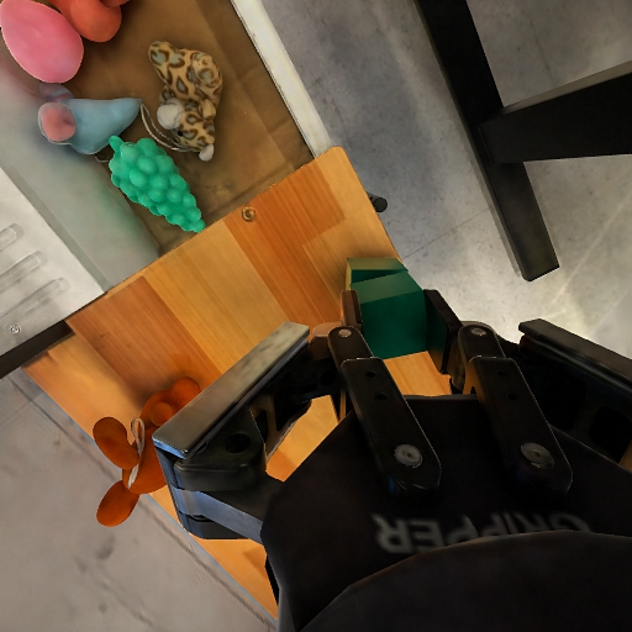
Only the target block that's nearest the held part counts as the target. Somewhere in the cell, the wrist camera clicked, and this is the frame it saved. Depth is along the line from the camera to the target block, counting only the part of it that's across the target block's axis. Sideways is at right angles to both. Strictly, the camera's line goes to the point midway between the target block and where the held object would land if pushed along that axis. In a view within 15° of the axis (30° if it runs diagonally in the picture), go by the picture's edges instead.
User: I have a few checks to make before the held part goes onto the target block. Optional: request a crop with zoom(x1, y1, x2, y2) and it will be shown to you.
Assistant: zoom(330, 230, 460, 360)
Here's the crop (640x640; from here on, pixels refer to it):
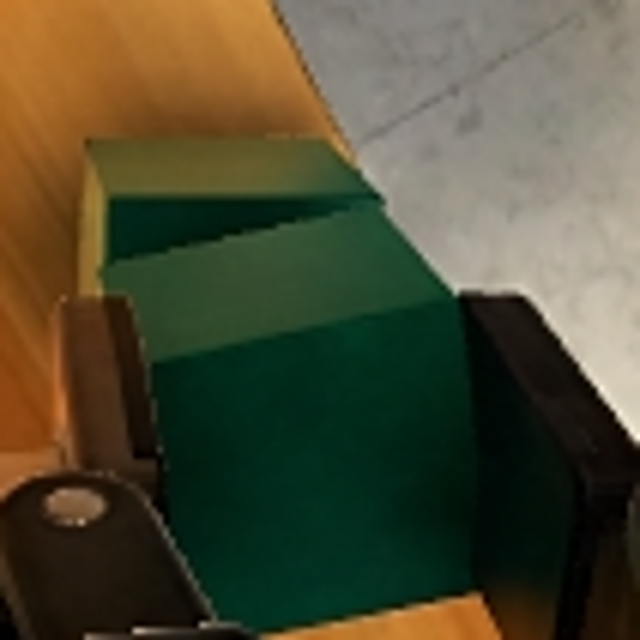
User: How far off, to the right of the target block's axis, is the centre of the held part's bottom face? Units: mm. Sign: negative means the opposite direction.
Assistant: 0.3
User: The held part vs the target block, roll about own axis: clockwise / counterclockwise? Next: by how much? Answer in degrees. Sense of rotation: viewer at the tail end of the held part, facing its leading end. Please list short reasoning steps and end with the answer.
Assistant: Across its leading end, its midline runs from (120, 395) to (398, 336)
Matched to the target block, that would run from (118, 366) to (398, 366)
So it's rolled about 13° counterclockwise
Answer: 13° counterclockwise
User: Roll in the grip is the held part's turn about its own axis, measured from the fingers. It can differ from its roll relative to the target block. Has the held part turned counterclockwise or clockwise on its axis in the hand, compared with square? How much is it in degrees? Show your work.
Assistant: Across its leading end, its midline runs from (120, 395) to (398, 336)
Square in the fingers, that would run from (118, 369) to (399, 362)
So it's rolled about 12° counterclockwise
Answer: 12° counterclockwise
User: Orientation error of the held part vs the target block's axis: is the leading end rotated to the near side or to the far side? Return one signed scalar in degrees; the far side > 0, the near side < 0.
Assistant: -1
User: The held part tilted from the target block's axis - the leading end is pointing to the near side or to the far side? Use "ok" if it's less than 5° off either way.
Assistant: ok
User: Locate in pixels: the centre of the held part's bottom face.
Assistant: (258, 366)
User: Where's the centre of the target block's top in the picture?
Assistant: (237, 331)
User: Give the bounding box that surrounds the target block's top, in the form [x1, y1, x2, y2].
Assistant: [95, 194, 388, 460]
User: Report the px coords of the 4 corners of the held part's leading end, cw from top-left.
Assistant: (93, 265), (379, 202), (415, 462), (146, 518)
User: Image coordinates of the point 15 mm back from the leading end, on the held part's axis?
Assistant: (285, 422)
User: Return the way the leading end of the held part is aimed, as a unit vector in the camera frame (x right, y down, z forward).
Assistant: [0.00, -0.39, 0.92]
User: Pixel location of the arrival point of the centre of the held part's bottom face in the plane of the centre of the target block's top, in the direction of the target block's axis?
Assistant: (247, 343)
